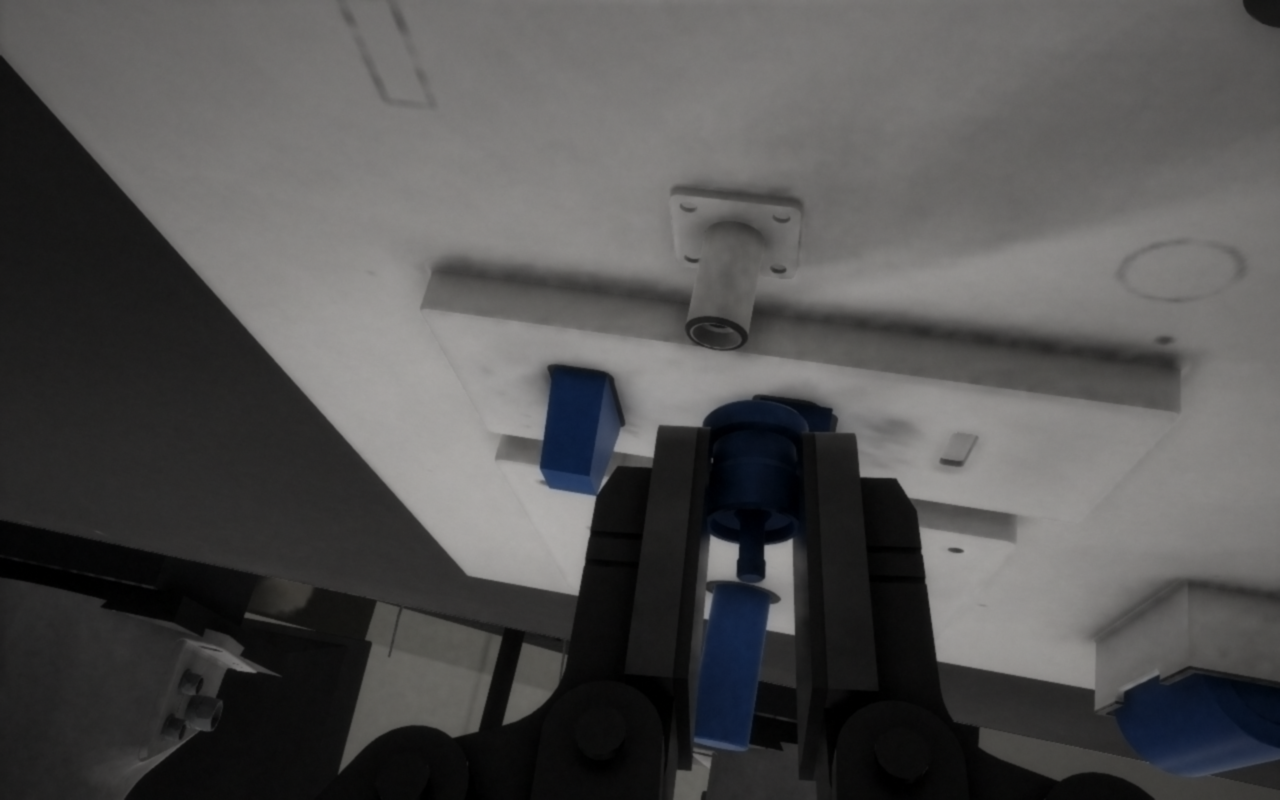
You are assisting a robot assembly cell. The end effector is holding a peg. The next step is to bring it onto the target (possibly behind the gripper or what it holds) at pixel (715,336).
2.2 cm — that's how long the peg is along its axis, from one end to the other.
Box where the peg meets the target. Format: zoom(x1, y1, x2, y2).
zoom(550, 250, 950, 650)
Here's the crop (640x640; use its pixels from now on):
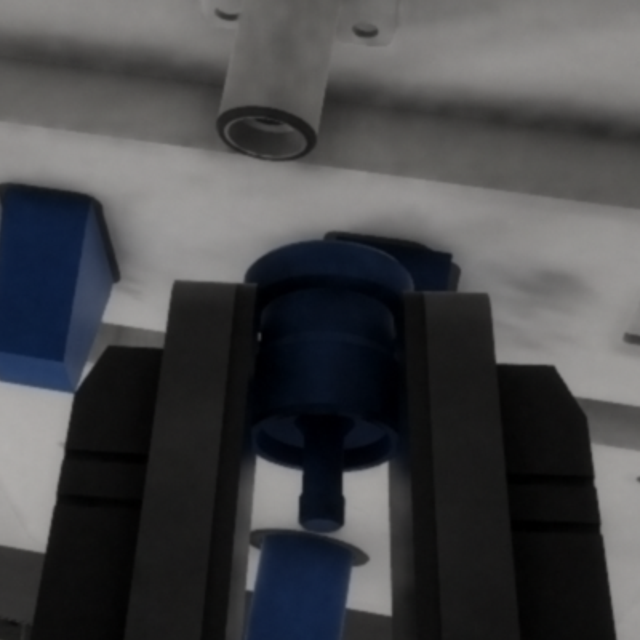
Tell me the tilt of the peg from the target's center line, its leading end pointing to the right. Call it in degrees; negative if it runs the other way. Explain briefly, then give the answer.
Leading end at [328, 280]
20 mm back along its center line: [322, 500]
If it were straight, that would be at [289, 505]
The difference has a component of 30.2 px to the right
At about 12.66 px/mm, that's 30.2 / 12.66 = 2.4 mm
Its back end leans asin(2.4 / 20) = 7° that way, so its leading end points to the left
So: -7
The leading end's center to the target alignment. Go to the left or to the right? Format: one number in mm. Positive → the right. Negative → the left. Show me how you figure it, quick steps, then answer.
Leading end at [328, 280], target at [265, 138]
Gap along the axis ≈ 7.5 mm
Pushed straight on, it lands at [341, 202]
Its miss has a component of 86.5 px to the right
Scale that way ≈ 11.86 px/mm
Offset = 86.5 / 11.86 = 7.3 mm
So: -7.3
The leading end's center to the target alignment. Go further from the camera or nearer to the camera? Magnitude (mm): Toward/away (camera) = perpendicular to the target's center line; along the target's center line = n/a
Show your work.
Leading end at [328, 280], target at [265, 138]
Gap along the axis ≈ 7.5 mm
Pushed straight on, it lands at [341, 202]
Its miss has a component of 50.1 px further from the camera
Scale that way ≈ 5.4 px/mm
Offset = 50.1 / 5.4 = 9.3 mm
So: 9.3 mm nearer
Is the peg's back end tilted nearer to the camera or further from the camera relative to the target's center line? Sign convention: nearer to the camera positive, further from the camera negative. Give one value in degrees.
7
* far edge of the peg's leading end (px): [320, 319]
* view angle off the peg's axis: 60°
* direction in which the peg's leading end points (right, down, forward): [0.08, -0.86, 0.51]
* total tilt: 9°
